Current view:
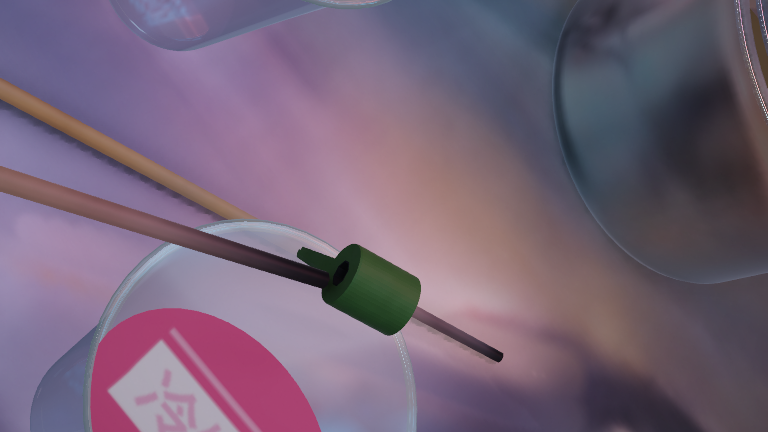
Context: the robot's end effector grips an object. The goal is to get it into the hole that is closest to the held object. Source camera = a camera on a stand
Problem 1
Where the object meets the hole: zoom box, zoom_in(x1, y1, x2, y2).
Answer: zoom_in(230, 180, 380, 330)
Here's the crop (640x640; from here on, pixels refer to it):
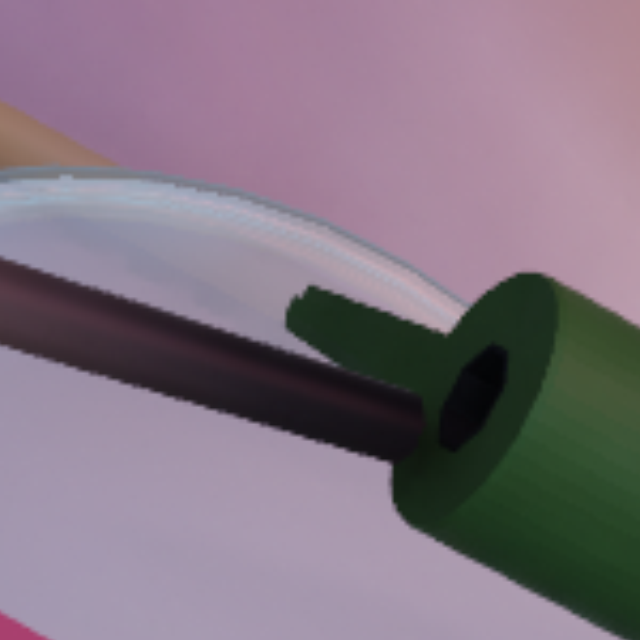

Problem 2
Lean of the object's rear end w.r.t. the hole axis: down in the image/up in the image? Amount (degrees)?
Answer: 9° down

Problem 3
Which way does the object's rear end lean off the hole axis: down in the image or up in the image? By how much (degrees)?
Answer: 9° down

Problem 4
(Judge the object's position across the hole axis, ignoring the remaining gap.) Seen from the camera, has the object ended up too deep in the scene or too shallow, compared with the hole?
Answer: Too deep

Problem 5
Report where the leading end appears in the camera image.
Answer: x=401, y=427

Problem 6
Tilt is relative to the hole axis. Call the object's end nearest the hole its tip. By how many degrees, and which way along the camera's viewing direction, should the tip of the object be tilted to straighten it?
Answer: 12° toward the camera

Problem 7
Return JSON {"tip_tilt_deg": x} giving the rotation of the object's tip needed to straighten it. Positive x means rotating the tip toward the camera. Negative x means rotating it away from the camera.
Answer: {"tip_tilt_deg": 12}

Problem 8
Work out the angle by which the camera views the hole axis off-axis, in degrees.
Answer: 66

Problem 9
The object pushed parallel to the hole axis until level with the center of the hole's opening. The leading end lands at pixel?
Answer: x=426, y=440

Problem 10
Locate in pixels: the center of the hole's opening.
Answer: x=473, y=397

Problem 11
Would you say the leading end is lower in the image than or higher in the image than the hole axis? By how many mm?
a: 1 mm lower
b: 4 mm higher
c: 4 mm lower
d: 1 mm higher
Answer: c

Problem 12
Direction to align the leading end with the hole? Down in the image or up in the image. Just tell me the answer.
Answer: Up
